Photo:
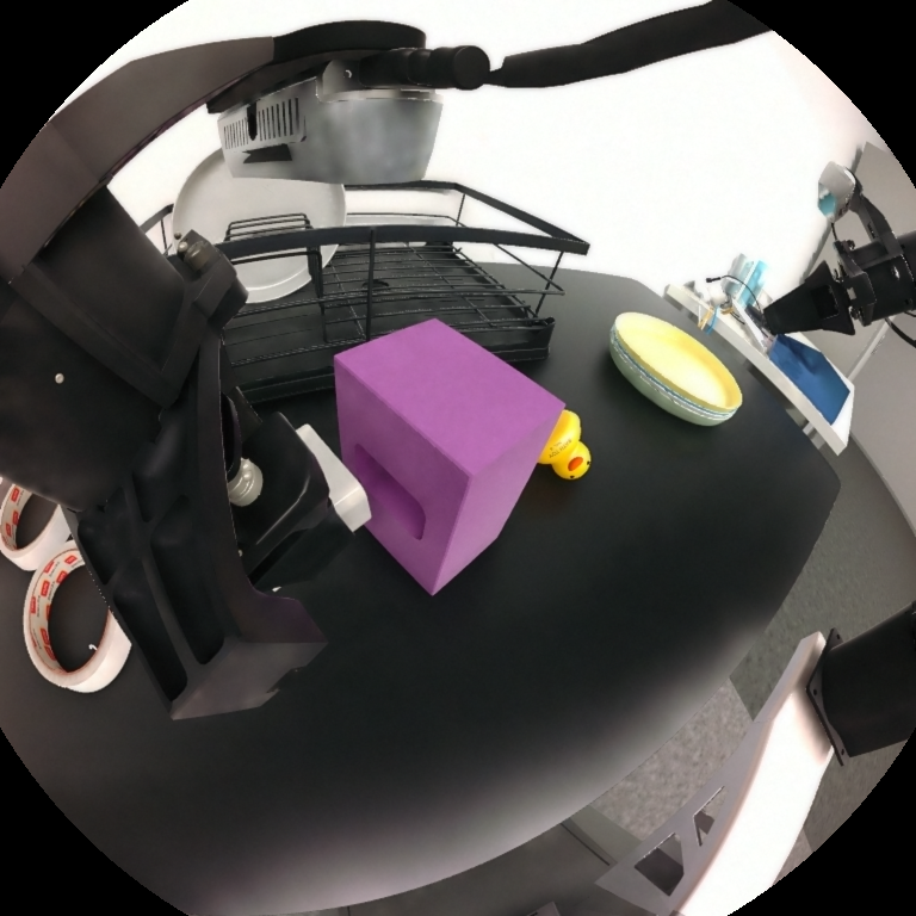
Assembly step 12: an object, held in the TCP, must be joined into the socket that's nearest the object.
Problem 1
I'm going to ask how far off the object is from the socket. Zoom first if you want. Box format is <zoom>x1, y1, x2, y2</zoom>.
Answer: <zoom>220, 270, 540, 590</zoom>
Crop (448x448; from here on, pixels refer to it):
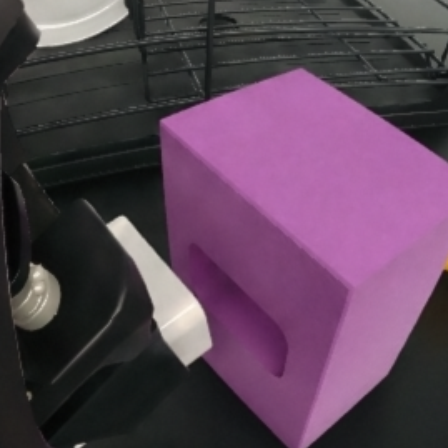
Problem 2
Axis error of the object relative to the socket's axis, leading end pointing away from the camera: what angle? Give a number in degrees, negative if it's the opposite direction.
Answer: -5.4
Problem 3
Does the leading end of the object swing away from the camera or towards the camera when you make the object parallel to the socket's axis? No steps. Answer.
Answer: Away
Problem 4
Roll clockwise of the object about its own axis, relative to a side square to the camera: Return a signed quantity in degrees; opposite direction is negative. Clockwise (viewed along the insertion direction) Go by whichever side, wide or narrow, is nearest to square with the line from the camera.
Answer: -34.1
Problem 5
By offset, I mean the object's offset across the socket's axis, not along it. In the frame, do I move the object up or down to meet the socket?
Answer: down
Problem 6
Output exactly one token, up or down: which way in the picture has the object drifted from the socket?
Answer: up
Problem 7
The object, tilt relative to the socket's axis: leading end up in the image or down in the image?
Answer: Up
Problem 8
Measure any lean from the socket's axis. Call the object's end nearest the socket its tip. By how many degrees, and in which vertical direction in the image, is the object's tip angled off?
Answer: 2.3° up
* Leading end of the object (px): [164, 280]
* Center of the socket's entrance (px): [234, 311]
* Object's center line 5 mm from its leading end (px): [151, 289]
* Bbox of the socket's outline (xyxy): [189, 244, 287, 377]
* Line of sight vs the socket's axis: 68.3 degrees
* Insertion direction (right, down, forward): [0.68, -0.47, 0.56]
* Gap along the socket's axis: 14.4 mm
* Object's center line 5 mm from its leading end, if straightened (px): [151, 288]
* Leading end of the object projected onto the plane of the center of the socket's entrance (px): [202, 258]
